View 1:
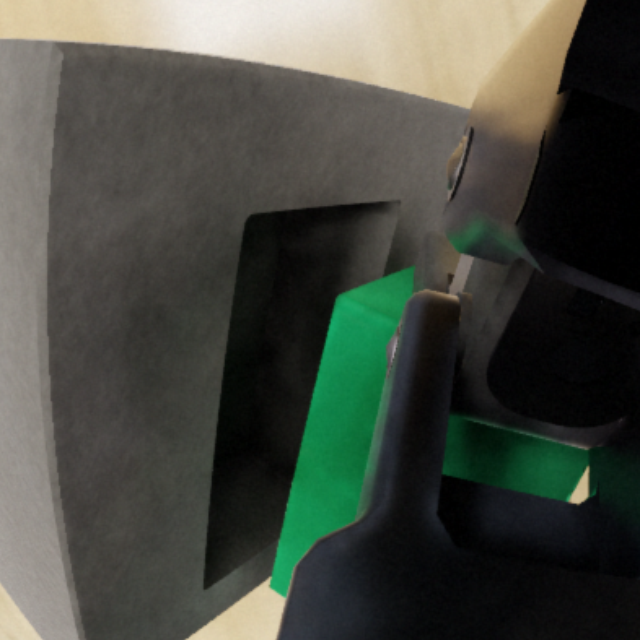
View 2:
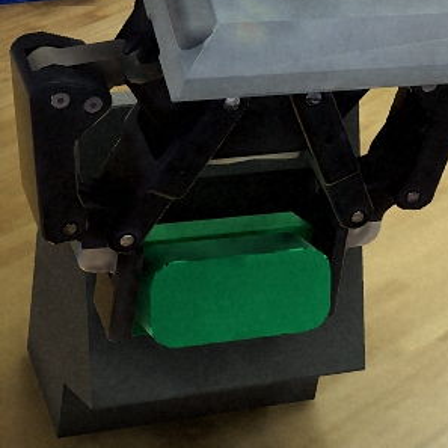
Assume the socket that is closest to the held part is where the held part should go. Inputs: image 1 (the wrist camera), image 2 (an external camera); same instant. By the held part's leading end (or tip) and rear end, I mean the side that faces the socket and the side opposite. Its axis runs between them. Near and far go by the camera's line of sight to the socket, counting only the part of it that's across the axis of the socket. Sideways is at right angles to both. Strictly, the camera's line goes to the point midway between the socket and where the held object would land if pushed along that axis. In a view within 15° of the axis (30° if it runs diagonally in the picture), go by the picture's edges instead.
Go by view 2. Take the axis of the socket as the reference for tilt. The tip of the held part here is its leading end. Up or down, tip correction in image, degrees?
Down 4°
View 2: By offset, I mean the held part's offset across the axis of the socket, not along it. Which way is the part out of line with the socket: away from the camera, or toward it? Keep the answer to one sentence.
It is out of line toward the camera.
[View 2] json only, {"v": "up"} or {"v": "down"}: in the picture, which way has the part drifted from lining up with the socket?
{"v": "down"}
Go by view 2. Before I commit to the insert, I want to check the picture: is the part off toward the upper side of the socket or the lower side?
It's off toward the lower side in the picture.
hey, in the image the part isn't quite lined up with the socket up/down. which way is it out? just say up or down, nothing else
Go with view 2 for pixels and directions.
down
